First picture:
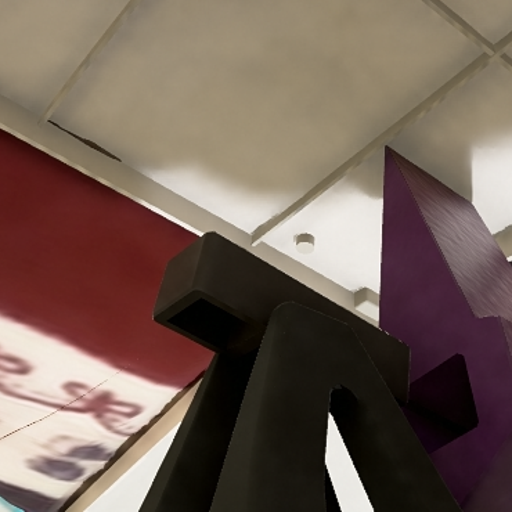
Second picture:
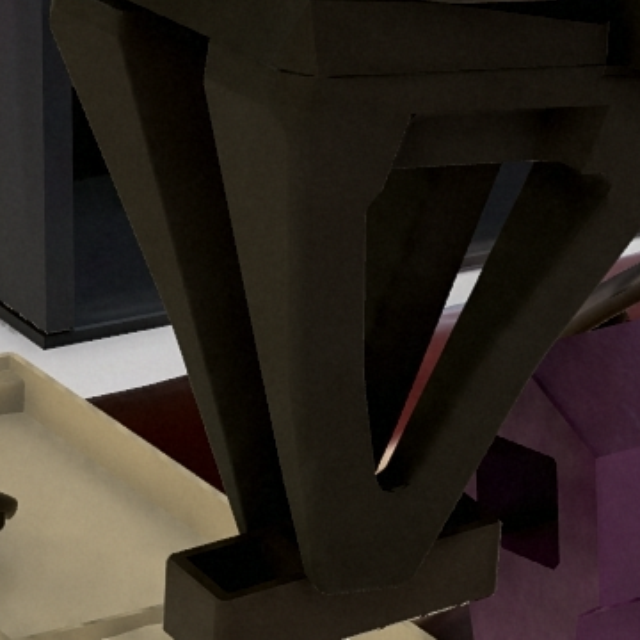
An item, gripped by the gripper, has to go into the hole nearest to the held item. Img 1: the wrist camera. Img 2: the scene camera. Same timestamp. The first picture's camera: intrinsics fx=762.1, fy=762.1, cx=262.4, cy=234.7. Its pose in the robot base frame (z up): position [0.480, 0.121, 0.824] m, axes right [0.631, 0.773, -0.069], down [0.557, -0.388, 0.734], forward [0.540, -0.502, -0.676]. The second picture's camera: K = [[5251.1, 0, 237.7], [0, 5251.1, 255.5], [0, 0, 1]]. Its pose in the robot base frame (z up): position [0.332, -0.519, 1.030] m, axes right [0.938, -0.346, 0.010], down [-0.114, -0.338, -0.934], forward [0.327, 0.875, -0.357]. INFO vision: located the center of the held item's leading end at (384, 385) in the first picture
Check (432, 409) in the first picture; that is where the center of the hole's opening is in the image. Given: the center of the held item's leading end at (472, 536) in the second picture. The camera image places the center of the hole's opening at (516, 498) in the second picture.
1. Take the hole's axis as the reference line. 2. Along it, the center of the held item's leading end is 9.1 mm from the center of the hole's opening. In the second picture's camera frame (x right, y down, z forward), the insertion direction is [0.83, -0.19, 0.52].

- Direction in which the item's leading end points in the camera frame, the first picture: [0.78, 0.48, 0.40]
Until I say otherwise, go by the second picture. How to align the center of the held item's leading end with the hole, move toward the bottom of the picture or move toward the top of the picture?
Up
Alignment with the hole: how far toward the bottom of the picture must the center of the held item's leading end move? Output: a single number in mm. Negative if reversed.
-3.2
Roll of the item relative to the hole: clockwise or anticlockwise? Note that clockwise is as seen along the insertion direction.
Clockwise
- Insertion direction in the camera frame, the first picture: [0.79, 0.45, 0.41]
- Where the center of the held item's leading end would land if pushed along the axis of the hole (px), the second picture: (528, 521)
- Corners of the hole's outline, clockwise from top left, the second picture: (474, 426), (556, 459), (559, 572), (478, 537)
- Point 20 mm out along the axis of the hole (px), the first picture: (348, 366)
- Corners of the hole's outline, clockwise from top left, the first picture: (391, 395), (462, 349), (479, 425), (401, 470)
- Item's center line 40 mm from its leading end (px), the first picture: (200, 283)
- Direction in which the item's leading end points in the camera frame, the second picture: [0.84, -0.21, 0.50]
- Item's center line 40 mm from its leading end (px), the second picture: (215, 611)
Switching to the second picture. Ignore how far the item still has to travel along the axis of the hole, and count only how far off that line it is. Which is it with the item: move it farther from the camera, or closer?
Move it farther from the camera, 1.2 mm.
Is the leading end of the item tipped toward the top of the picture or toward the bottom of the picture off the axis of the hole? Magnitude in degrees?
Up, 1.0°
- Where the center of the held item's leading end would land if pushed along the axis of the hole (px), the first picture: (420, 403)
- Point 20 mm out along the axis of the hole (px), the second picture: (393, 531)
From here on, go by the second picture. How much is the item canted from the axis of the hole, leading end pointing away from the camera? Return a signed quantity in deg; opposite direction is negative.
-1.4
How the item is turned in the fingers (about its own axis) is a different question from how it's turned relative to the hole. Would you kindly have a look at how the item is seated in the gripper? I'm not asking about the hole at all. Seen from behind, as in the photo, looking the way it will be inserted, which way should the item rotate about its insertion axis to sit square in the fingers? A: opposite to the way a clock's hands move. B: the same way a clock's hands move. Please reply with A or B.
A
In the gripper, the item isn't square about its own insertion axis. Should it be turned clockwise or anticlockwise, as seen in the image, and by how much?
anticlockwise, 8.1°
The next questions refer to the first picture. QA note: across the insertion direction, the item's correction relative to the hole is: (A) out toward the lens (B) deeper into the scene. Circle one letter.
A
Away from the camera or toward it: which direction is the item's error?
Away from the camera.
